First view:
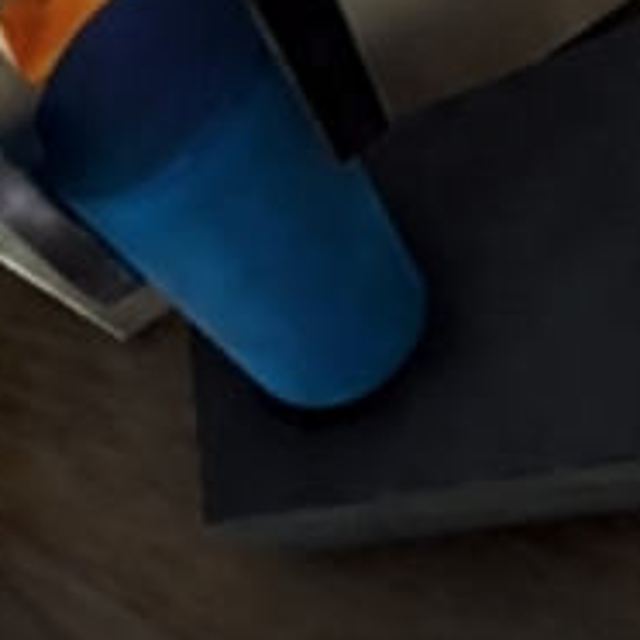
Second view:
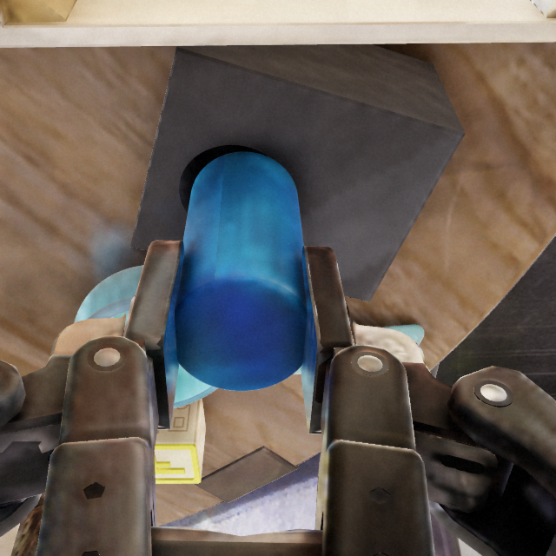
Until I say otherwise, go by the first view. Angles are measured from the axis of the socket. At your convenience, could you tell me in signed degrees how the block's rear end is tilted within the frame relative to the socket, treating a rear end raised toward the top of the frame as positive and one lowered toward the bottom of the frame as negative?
+6.9°
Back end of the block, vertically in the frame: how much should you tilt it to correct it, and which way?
6.9°, down
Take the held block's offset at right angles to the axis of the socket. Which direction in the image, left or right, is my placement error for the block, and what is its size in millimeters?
Right, 3.0 mm
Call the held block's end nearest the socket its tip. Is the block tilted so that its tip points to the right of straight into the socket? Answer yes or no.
yes
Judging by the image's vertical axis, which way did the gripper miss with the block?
Up
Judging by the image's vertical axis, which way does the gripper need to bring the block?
Down
